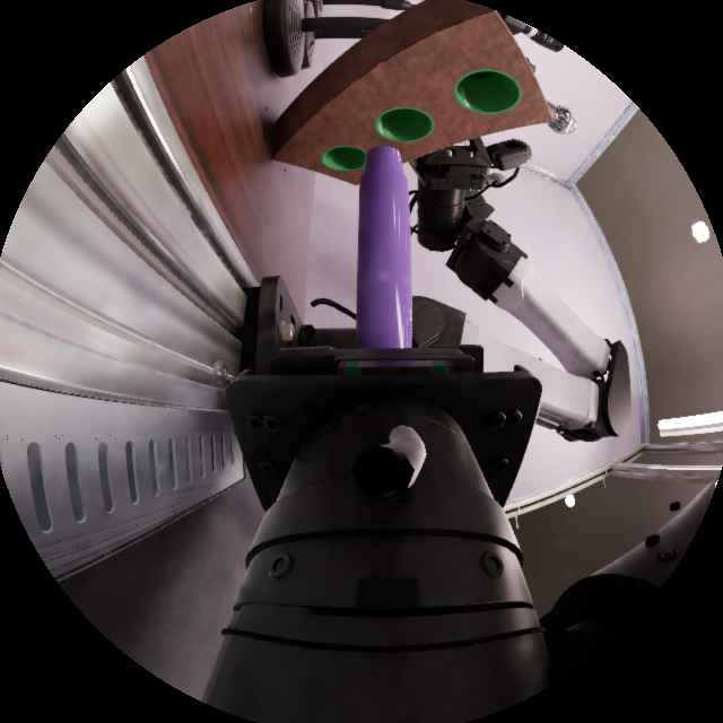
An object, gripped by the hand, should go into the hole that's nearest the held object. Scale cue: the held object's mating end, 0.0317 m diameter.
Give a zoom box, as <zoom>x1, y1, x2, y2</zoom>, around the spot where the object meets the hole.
<zoom>260, 80, 490, 310</zoom>
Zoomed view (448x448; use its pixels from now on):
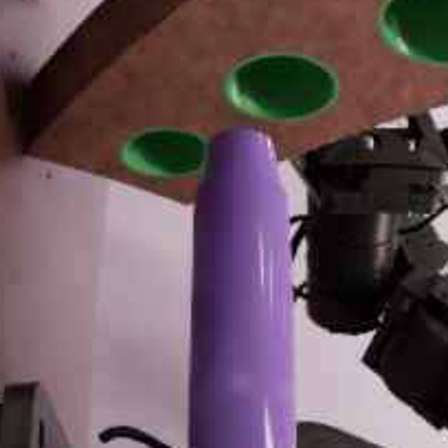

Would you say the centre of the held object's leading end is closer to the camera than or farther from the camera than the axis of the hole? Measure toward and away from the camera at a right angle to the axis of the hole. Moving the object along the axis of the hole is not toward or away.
Farther

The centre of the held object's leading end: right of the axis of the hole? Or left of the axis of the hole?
Left

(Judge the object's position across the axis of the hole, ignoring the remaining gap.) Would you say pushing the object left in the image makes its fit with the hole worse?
Yes

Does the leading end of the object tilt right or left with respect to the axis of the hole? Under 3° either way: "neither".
neither

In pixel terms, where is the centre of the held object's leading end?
(239, 146)

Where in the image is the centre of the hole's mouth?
(281, 89)

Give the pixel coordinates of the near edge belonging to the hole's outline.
(280, 55)

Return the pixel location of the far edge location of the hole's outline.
(282, 118)

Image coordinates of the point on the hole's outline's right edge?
(334, 90)

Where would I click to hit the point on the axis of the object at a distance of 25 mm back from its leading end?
(241, 201)

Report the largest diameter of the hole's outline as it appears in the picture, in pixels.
107

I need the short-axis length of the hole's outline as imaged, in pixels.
62

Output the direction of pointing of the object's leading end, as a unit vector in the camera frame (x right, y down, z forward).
[0.01, -0.99, -0.16]

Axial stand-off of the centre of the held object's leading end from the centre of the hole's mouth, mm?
21.4 mm

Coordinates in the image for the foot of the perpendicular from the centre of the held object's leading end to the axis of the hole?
(286, 132)

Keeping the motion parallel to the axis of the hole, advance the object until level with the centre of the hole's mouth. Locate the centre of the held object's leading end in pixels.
(237, 103)
